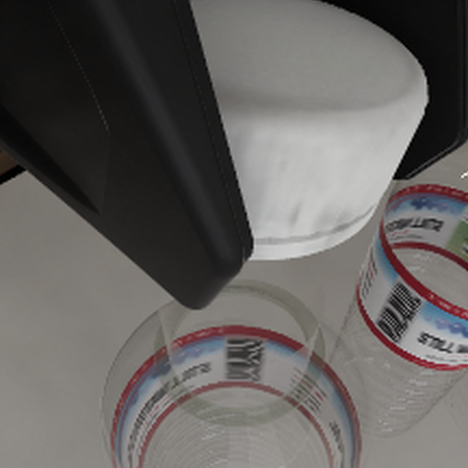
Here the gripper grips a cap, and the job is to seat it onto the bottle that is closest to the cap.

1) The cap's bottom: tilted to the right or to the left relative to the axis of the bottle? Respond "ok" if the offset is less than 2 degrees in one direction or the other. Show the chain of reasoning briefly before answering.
Bottom at x=250, y=157
10 mm back along its center line: x=264, y=81
If it were straight, that would be at x=257, y=76
The difference has a component of 7.6 px to the right
At about 11.18 px/mm, that's 7.6 / 11.18 = 0.7 mm
Its top leans asin(0.7 / 10) = 4° that way, so its bottom points to the left
Answer: left

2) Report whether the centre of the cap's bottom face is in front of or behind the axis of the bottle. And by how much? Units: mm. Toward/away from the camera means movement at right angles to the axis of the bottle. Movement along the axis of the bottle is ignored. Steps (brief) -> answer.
Bottom at x=250, y=157, bottle at x=239, y=343
Gap along the axis ≈ 38.4 mm
Pushed straight on, it lands at x=241, y=342
Its miss has a component of 0.6 px away from the viewer
Scale that way ≈ 4.94 px/mm
Offset = 0.6 / 4.94 = 0.1 mm
Answer: 0.1 mm behind

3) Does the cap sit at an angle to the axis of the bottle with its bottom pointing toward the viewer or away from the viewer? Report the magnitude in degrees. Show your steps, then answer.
If it were straight, the cap would be seen about 54° from end-on
It's seen about 50° from end-on
Its top leans 54 - 50 = 4° toward the viewer, so its bottom points away from the viewer
Answer: 4 degrees away

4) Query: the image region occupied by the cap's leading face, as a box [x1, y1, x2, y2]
[114, 88, 380, 259]

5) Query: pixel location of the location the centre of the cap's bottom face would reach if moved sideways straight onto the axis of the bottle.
x=248, y=157
